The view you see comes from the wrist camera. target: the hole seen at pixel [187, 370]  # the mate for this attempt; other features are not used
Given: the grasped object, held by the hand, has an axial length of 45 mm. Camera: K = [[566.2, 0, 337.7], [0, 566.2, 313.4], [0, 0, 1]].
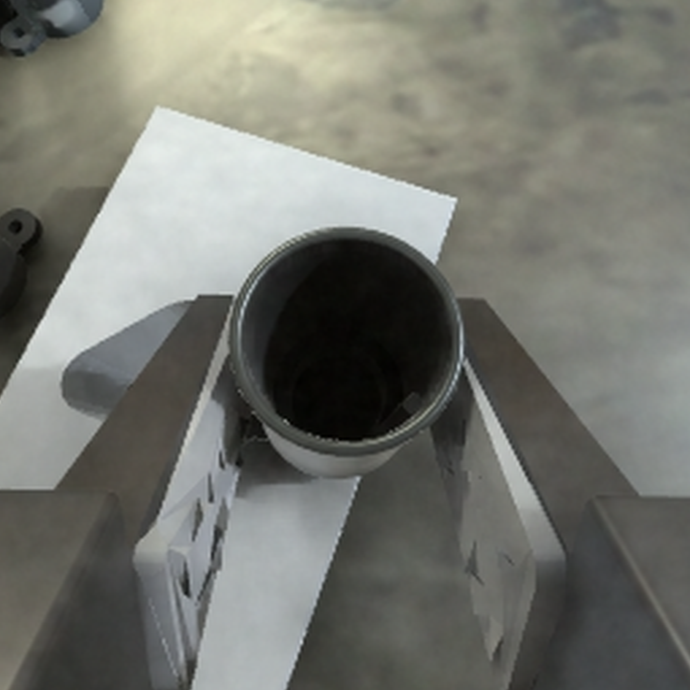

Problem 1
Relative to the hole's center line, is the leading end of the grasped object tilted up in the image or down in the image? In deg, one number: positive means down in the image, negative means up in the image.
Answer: 0.5

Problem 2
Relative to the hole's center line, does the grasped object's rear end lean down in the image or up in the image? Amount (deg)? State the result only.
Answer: Up, 0.5°

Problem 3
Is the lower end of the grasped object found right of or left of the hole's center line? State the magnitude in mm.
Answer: Right, 26 mm

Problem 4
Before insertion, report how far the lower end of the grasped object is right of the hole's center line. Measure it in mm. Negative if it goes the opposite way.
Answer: 26

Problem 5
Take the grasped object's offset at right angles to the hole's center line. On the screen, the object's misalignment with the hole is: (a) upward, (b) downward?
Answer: (b) downward

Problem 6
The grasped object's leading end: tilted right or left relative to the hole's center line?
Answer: Left

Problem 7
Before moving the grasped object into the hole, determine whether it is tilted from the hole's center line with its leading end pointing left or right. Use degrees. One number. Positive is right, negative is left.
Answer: -3.8
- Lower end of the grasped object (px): (336, 404)
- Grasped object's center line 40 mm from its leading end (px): (345, 346)
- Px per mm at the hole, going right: 5.6
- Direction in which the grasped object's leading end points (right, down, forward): [-0.03, 0.29, 0.96]
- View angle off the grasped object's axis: 8.1°
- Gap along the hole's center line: 4 mm
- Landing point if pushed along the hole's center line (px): (336, 407)
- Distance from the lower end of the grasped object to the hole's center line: 27 mm
